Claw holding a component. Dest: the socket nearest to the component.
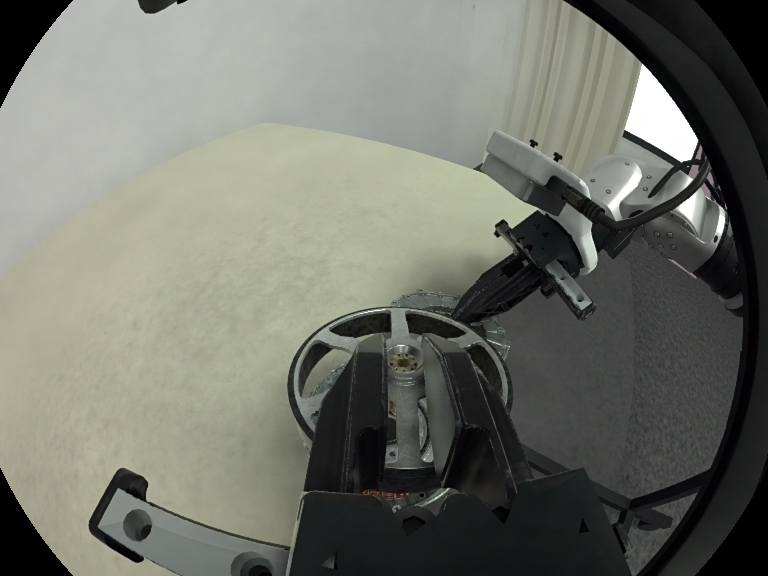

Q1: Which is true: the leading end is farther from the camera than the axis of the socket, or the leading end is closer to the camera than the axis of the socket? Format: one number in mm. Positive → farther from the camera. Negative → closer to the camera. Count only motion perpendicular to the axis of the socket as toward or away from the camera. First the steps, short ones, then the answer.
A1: Leading end at (397, 409), socket at (387, 427)
Gap along the axis ≈ 35.0 mm
Pushed straight in, it lands at (392, 432)
Its miss has a component of 3.4 px closer to the camera
Scale that way ≈ 1.71 px/mm
Offset = 3.4 / 1.71 = 2.0 mm
Final answer: -2.0
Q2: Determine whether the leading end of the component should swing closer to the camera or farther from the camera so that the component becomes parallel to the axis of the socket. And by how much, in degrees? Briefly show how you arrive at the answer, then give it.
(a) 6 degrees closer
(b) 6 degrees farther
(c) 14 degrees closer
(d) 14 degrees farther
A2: If it were straight, the component would be seen about 21° from end-on
It's seen about 35° from end-on
Its rear end leans 35 - 21 = 14° farther from the camera, so its leading end points closer to the camera
Final answer: d
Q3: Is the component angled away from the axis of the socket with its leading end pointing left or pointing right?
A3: Right
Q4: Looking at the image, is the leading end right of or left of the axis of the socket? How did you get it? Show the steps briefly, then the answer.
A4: Leading end at (397, 409), socket at (387, 427)
Gap along the axis ≈ 35.0 mm
Pushed straight in, it lands at (392, 432)
Its miss has a component of 5.2 px right
Scale that way ≈ 1.85 px/mm
Offset = 5.2 / 1.85 = 2.8 mm
Final answer: Right
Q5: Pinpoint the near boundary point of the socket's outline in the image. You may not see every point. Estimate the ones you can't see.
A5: (384, 440)
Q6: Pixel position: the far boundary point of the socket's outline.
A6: (390, 415)
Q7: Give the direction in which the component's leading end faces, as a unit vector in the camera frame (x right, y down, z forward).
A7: [-0.03, 0.86, 0.51]
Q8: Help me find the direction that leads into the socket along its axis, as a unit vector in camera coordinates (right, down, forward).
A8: [-0.04, 0.70, 0.71]
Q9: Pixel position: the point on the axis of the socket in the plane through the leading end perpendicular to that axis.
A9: (392, 404)
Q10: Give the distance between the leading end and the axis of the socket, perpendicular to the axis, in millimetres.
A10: 3.5 mm
